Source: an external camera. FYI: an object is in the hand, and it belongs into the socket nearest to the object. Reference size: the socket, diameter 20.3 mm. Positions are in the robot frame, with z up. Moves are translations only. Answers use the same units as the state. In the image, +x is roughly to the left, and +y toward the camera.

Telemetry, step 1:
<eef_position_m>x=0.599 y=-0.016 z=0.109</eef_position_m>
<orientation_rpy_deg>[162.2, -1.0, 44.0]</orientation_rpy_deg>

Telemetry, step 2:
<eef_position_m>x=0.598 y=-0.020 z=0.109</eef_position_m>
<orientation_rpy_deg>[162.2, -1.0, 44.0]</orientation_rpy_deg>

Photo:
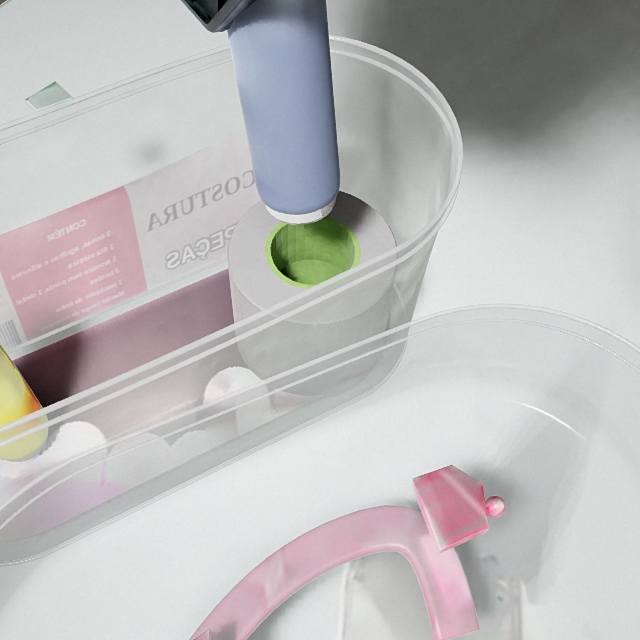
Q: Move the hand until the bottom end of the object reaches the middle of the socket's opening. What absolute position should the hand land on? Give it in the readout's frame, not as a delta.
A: x=0.595 y=-0.026 z=0.084
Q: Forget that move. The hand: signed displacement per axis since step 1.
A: x=-0.001 y=-0.004 z=0.000
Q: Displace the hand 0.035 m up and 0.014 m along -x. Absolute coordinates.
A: x=0.584 y=-0.020 z=0.144
